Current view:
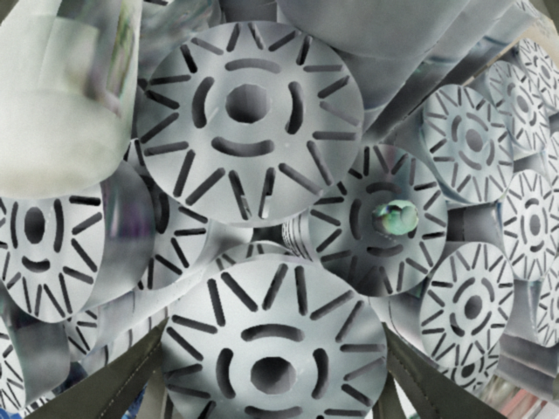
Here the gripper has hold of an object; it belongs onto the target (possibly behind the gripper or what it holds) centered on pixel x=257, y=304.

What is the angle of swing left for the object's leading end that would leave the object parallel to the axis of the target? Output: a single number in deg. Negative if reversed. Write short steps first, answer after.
Leading end at (274, 334)
30 mm back along its center line: (273, 362)
If it were straight, that would be at (274, 364)
The difference has a component of 1.3 px left
At about 2.89 px/mm, that's 1.3 / 2.89 = 0.4 mm
Its rear end leans asin(0.4 / 30) = 1° that way, so its leading end points right
=> 1
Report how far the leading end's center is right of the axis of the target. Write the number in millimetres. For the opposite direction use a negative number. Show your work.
Leading end at (274, 334), target at (257, 304)
Gap along the axis ≈ 41.9 mm
Pushed straight on, it lands at (275, 310)
Its miss has a component of 18.1 px right
Scale that way ≈ 1.68 px/mm
Offset = 18.1 / 1.68 = 10.8 mm
=> 10.8
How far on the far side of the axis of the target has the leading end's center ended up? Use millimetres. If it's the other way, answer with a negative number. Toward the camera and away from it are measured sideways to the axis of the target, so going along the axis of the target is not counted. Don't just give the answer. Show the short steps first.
Leading end at (274, 334), target at (257, 304)
Gap along the axis ≈ 41.9 mm
Pushed straight on, it lands at (275, 310)
Its miss has a component of 3.6 px farther from the camera
Scale that way ≈ 1.58 px/mm
Offset = 3.6 / 1.58 = 2.3 mm
=> 2.3
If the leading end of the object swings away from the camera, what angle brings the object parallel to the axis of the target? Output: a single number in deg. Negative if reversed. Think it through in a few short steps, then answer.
Leading end at (274, 334)
30 mm back along its center line: (273, 362)
If it were straight, that would be at (274, 364)
The difference has a component of 1.5 px closer to the camera
At about 2.45 px/mm, that's 1.5 / 2.45 = 0.6 mm
Its rear end leans asin(0.6 / 30) = 1° that way, so its leading end points farther from the camera
=> -1
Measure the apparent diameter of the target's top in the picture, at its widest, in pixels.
123 px
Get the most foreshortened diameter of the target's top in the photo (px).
116 px
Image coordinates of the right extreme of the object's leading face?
(354, 340)
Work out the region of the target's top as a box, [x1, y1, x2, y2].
[197, 242, 319, 359]
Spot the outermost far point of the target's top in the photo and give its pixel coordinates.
(250, 359)
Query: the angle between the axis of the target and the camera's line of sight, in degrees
15 deg
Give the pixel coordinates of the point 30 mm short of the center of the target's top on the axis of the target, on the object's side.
(253, 319)
